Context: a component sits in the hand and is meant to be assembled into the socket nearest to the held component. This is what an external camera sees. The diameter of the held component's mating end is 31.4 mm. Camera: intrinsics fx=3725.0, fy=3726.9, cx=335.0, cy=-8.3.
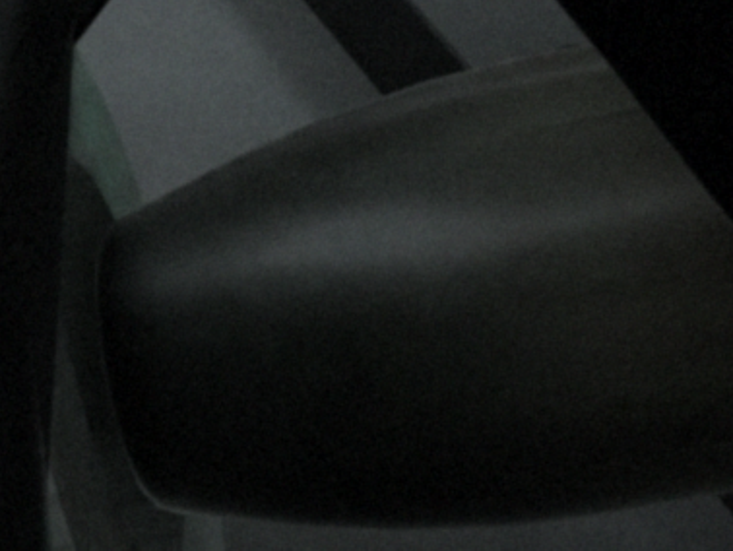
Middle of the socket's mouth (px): (119, 364)
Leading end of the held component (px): (128, 367)
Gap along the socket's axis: 1.2 mm
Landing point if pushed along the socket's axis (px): (114, 371)
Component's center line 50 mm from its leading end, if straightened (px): (695, 223)
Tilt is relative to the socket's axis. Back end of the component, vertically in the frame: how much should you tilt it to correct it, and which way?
3°, up
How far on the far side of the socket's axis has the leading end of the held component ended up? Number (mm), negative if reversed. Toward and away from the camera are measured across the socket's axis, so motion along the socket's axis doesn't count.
-2.6
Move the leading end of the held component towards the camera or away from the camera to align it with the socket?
Away
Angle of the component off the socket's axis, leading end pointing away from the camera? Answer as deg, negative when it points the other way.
0
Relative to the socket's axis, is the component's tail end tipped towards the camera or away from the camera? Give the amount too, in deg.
0°
